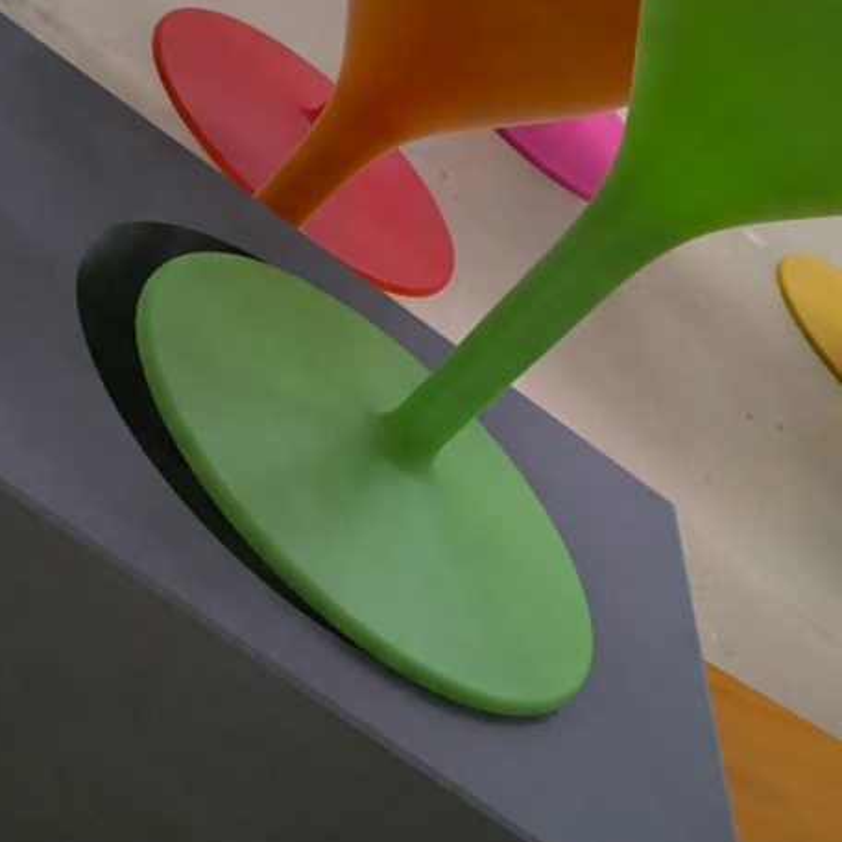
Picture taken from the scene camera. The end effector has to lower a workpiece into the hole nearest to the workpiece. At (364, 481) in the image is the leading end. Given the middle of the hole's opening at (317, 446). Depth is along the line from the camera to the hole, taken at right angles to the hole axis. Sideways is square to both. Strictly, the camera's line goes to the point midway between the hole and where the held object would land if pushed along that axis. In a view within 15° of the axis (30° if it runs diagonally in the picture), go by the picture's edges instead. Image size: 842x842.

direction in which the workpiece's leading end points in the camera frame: [-0.64, 0.65, 0.41]
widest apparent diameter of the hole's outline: 611 px
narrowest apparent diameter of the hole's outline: 249 px
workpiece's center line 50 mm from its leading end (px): (633, 217)
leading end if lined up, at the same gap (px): (321, 442)
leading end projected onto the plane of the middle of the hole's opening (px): (360, 485)
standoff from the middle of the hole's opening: 0.8 mm
